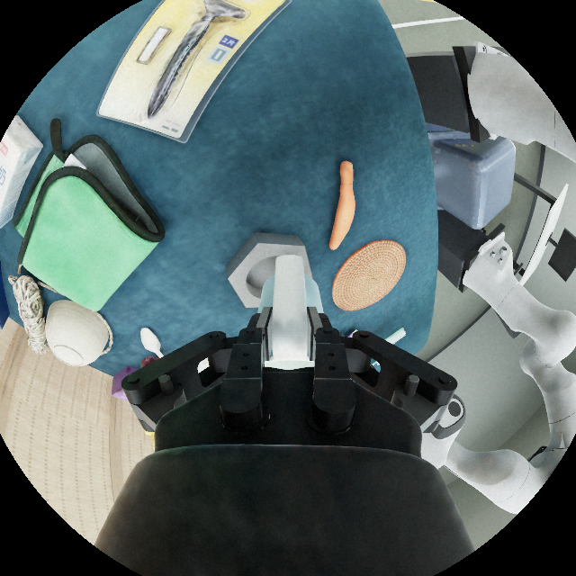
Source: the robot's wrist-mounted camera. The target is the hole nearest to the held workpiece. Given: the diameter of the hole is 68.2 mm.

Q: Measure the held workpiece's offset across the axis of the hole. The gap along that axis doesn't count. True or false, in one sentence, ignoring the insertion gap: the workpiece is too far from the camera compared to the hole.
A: True, it is too far from the camera.
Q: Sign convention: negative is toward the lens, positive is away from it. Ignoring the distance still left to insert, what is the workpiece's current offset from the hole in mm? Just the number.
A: 4.1
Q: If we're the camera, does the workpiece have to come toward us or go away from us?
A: toward us
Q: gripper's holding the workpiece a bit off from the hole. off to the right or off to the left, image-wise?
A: to the right
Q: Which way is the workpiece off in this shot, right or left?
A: It's off to the right.
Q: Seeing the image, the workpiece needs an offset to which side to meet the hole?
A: The left
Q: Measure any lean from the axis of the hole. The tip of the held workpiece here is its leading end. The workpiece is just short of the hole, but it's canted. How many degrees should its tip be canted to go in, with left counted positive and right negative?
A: +19°
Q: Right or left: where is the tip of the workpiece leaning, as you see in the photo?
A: right
